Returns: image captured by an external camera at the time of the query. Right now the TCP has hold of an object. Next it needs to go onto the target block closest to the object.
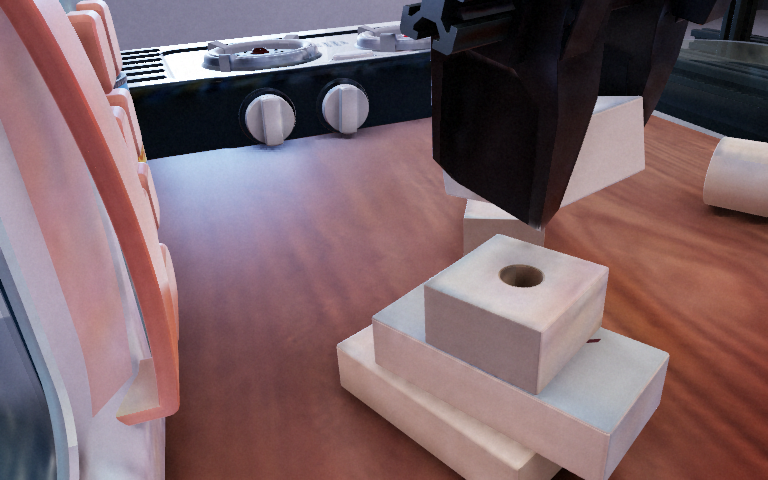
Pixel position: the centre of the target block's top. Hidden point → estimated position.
x=517, y=275
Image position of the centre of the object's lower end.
x=542, y=182
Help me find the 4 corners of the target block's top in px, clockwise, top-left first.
x=421, y=283, x=497, y=232, x=611, y=266, x=542, y=332
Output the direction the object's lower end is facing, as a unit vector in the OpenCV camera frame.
[0.18, 0.92, 0.34]
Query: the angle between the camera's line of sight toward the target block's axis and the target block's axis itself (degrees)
59
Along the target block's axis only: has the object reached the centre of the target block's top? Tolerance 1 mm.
no
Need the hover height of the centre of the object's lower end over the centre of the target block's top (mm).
18.2
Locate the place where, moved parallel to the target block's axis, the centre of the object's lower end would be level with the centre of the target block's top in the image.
x=536, y=256
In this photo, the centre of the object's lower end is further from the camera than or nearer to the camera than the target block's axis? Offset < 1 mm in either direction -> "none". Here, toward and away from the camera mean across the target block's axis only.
further
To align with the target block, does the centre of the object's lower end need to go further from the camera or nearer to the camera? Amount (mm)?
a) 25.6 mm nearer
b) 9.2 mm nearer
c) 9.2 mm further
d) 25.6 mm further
b
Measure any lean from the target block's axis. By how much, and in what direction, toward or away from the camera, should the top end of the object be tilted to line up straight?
5° toward the camera
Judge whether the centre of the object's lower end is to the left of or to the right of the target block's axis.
right
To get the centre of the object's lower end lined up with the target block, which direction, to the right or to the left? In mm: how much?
4.0 mm left
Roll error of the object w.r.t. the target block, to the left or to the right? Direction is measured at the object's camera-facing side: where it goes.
left
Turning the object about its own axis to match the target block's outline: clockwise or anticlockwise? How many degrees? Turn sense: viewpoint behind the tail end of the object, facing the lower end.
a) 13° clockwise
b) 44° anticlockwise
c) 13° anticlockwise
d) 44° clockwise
c
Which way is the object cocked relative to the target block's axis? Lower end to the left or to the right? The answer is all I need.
right
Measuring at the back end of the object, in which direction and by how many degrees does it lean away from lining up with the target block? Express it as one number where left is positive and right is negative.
+9°
